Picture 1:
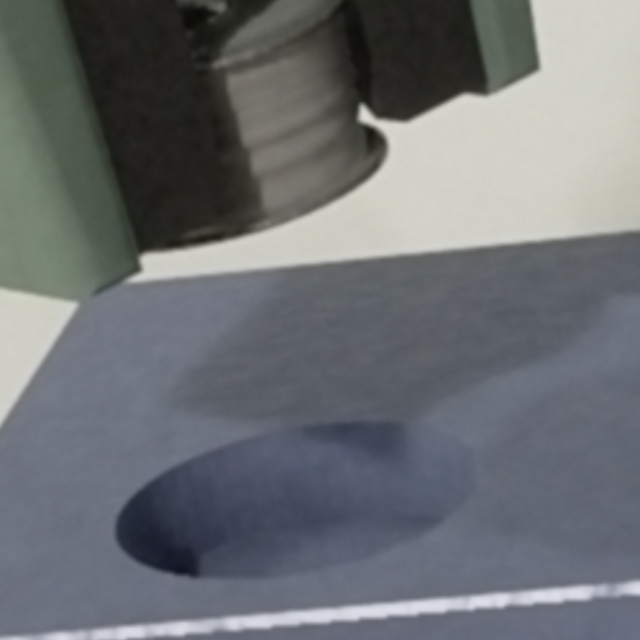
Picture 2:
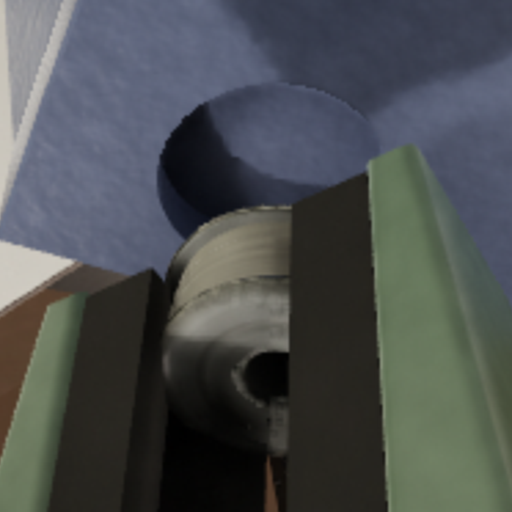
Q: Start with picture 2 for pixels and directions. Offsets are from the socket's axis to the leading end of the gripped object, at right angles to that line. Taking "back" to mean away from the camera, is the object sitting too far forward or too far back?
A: too far forward

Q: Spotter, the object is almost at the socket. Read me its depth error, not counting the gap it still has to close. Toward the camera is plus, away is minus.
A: +1.8 mm

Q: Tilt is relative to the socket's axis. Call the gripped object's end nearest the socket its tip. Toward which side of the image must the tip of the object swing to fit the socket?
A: Left
